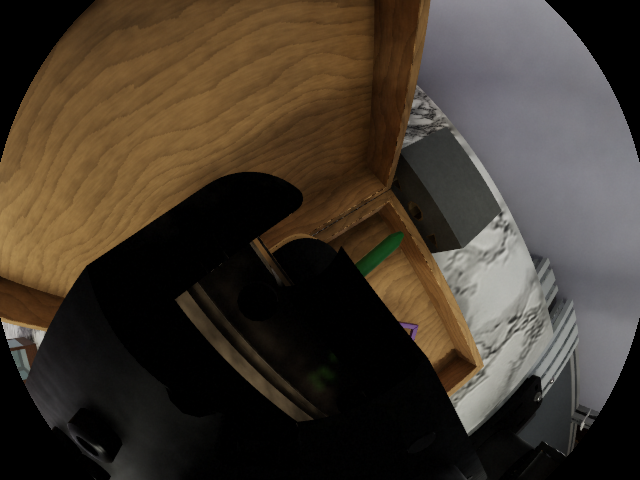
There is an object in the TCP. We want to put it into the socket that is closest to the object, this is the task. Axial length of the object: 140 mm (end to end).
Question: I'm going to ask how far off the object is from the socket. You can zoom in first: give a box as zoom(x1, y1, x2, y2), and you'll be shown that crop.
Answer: zoom(350, 190, 450, 290)
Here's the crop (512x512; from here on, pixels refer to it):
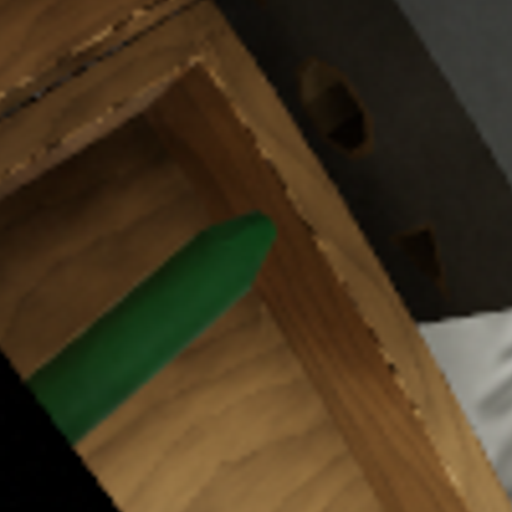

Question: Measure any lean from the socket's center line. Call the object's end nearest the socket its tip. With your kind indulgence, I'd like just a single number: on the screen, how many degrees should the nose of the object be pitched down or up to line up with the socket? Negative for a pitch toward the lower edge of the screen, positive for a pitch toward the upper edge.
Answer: -6°

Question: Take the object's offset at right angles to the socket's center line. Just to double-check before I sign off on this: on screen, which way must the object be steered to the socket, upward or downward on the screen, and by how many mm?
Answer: Upward, 6.4 mm

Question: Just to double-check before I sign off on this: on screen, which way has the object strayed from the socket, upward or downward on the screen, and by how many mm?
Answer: Downward, 6.4 mm

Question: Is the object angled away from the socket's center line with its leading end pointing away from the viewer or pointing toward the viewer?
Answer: Away

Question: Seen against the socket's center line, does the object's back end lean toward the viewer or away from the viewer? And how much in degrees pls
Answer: Toward, 8 degrees

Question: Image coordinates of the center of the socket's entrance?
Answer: (333, 109)

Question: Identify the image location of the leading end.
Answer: (264, 222)

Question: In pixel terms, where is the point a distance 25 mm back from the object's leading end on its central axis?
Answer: (114, 355)

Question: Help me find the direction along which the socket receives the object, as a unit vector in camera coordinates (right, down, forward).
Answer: [0.85, -0.53, 0.09]

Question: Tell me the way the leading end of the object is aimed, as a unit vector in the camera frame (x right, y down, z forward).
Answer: [0.78, -0.58, 0.24]

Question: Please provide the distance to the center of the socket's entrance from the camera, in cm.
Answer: 14.3 cm

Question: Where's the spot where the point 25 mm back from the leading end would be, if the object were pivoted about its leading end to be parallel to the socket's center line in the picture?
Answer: (92, 340)

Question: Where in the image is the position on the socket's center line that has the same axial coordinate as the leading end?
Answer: (237, 174)

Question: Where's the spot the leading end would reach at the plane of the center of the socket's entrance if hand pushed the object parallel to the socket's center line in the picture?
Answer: (359, 155)
